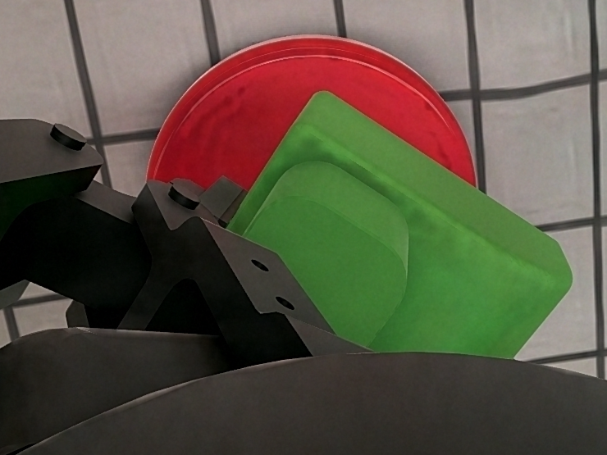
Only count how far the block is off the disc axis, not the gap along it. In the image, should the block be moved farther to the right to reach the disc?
No

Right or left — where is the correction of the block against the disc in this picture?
Left

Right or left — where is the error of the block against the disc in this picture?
Right

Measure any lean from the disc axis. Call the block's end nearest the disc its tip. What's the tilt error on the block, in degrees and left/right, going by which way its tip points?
8° right

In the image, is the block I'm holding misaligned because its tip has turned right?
Yes

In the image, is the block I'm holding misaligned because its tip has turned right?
Yes

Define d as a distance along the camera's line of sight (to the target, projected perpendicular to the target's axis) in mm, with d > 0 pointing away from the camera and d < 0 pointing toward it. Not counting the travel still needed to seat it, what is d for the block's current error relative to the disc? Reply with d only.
1

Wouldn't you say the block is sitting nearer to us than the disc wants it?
No
